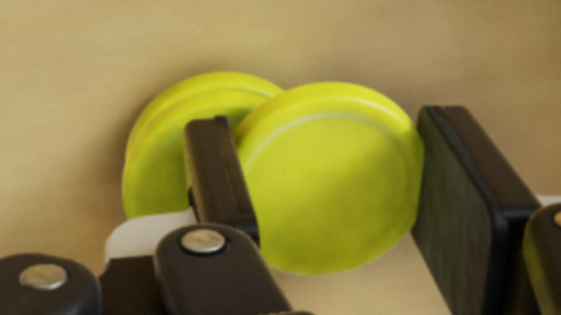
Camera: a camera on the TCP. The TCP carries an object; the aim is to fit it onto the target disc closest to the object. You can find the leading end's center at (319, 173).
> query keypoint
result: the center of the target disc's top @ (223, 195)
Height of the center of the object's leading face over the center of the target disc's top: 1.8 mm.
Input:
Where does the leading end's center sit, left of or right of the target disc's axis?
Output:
right

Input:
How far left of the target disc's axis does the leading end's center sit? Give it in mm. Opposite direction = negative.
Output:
-15.2

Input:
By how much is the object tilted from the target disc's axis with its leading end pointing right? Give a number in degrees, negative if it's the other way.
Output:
0

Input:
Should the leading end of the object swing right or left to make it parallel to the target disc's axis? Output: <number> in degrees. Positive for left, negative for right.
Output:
0

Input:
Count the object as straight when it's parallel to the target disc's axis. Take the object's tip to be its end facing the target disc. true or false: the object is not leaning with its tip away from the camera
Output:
true

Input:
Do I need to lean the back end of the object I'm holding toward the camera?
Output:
Yes.

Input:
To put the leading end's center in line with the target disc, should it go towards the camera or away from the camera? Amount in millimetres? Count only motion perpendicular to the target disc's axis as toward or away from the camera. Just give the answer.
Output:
away, 0.6 mm

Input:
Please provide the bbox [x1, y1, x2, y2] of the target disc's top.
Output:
[124, 104, 323, 281]

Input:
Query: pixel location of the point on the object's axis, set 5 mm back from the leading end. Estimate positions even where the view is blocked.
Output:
(324, 189)

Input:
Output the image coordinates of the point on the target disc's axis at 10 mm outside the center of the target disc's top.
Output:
(228, 226)

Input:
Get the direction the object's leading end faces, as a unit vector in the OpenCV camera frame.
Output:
[-0.02, -0.55, 0.84]

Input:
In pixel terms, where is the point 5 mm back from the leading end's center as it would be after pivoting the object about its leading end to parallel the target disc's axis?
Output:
(324, 188)

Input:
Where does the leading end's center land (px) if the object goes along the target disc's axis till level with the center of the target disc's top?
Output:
(317, 168)

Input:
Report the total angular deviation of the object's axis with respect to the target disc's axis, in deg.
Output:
3°
